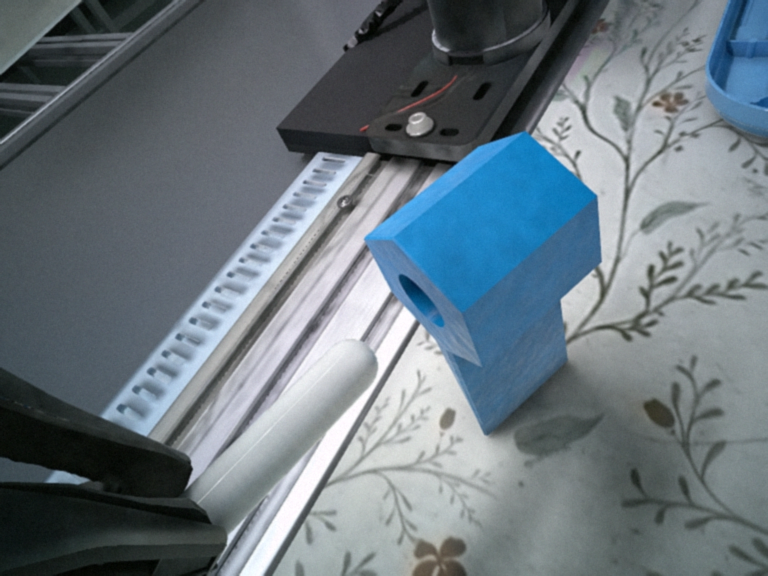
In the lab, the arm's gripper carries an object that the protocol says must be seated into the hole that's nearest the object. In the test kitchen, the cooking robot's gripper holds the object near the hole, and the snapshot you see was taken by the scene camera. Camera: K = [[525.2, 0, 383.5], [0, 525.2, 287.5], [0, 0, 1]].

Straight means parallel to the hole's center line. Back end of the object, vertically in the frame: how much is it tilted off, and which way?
5°, down
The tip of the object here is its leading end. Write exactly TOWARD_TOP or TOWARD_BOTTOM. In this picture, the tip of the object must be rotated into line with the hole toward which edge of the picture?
TOWARD_BOTTOM
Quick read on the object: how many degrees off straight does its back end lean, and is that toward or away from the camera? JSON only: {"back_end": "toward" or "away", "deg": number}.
{"back_end": "away", "deg": 6}
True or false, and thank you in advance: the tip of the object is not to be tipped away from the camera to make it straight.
False
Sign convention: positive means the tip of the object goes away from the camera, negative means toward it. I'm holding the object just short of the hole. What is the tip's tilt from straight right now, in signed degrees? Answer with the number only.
-6
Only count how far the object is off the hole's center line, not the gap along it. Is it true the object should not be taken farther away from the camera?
No
